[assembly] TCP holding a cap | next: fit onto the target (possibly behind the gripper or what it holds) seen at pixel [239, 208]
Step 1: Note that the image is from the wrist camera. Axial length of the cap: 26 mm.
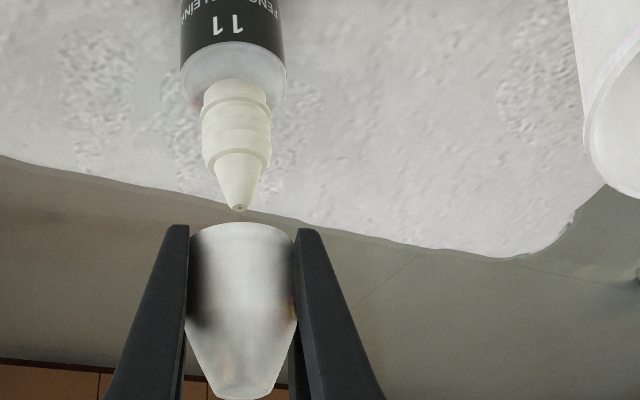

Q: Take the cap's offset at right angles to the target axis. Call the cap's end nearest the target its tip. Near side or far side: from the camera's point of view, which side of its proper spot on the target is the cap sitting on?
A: Near side

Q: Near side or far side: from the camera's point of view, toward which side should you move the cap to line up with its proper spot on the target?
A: Far side

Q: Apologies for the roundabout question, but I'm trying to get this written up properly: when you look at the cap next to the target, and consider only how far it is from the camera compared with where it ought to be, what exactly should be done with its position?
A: Move it farther from the camera
